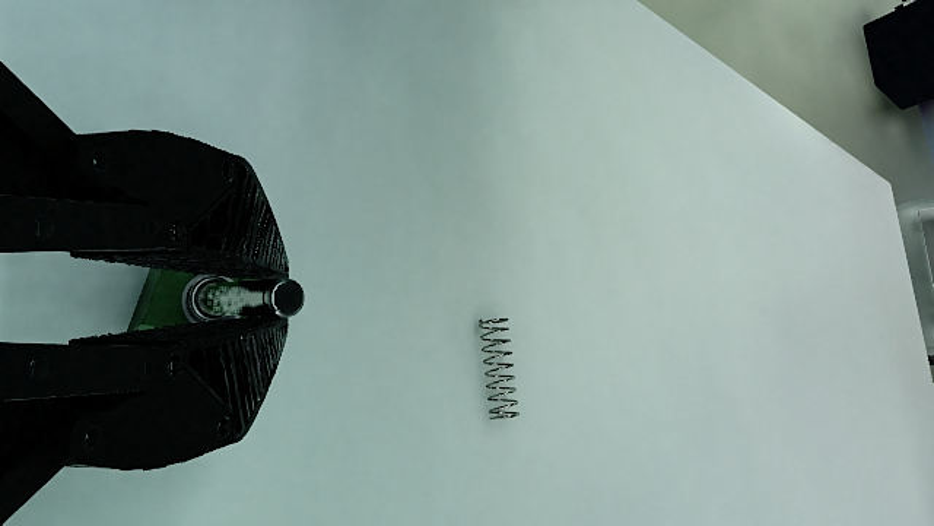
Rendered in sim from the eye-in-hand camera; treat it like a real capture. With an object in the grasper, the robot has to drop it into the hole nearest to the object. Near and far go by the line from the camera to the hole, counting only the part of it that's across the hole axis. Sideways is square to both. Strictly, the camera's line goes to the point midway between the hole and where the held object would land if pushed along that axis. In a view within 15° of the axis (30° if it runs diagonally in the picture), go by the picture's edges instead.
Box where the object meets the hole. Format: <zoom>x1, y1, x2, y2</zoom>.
<zoom>130, 230, 290, 390</zoom>
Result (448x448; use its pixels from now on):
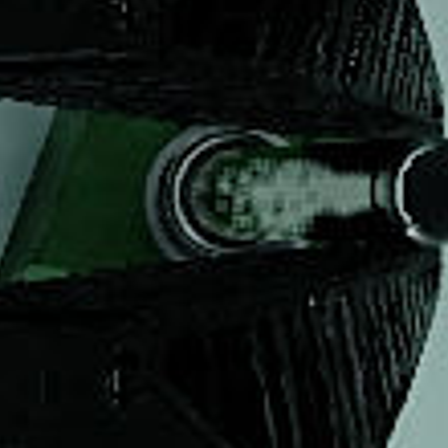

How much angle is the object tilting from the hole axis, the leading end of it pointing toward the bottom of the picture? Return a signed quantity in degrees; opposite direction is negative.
-10

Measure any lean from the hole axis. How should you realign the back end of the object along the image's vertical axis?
Tilt it up

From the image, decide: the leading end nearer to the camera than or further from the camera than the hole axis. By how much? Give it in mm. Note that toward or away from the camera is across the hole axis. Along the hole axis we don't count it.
3 mm nearer

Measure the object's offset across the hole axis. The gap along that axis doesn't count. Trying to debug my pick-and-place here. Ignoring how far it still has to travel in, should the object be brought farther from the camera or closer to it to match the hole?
Farther

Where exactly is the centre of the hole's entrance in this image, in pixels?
[233, 202]

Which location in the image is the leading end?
[228, 193]

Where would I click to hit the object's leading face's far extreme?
[282, 163]

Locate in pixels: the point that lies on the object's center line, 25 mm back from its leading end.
[309, 192]

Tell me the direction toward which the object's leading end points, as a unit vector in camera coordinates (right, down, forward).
[-0.66, 0.05, 0.75]

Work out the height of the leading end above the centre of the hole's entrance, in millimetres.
8

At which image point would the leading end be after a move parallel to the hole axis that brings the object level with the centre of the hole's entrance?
[207, 205]
